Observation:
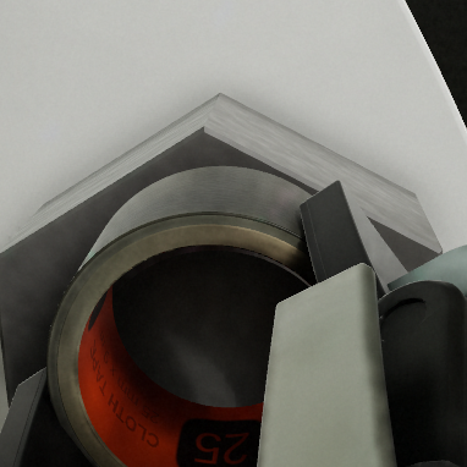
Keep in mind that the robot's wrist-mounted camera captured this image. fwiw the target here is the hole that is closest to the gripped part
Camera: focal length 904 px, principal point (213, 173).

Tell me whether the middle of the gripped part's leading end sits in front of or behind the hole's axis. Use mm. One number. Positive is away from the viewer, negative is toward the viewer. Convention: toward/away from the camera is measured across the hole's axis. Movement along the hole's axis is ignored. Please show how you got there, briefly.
Leading end at (224, 303), hole at (217, 375)
Gap along the axis ≈ 8.6 mm
Pushed straight in, it lands at (228, 283)
Its miss has a component of 92.7 px toward the viewer
Scale that way ≈ 5.31 px/mm
Offset = 92.7 / 5.31 = 17.5 mm
=> -17.5
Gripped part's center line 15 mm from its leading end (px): (218, 341)
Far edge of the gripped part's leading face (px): (202, 428)
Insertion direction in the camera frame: [0.08, -0.25, 0.97]
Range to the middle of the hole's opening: 16.3 cm
